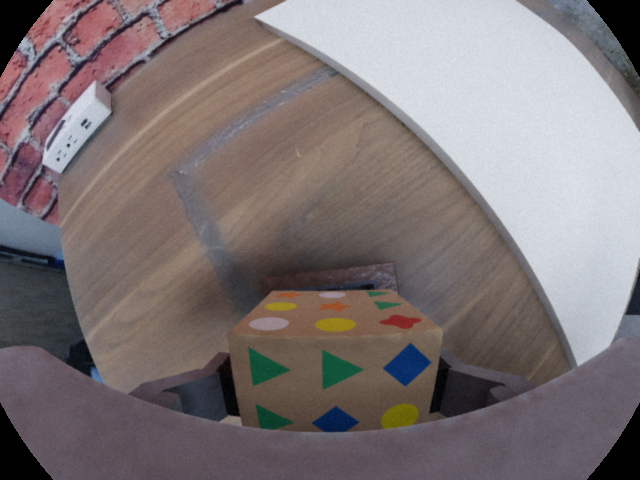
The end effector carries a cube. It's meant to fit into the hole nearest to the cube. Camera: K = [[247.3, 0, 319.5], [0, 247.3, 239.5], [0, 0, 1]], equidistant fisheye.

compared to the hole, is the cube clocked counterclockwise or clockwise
clockwise
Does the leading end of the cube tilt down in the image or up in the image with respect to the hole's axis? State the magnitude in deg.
up, 12°
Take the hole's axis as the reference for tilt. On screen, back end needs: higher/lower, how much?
Higher, 12°
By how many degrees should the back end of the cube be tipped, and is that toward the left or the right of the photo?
2°, toward the left.
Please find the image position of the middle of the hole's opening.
(332, 335)
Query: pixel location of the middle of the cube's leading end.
(332, 345)
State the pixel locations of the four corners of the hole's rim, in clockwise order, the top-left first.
(281, 293), (373, 283), (382, 372), (291, 381)
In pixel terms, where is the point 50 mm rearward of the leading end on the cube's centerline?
(335, 414)
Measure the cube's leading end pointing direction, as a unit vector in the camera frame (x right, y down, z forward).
[0.03, 0.00, 1.00]
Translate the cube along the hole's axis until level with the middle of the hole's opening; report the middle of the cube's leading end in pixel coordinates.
(333, 333)
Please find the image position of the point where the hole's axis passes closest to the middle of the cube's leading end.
(331, 347)
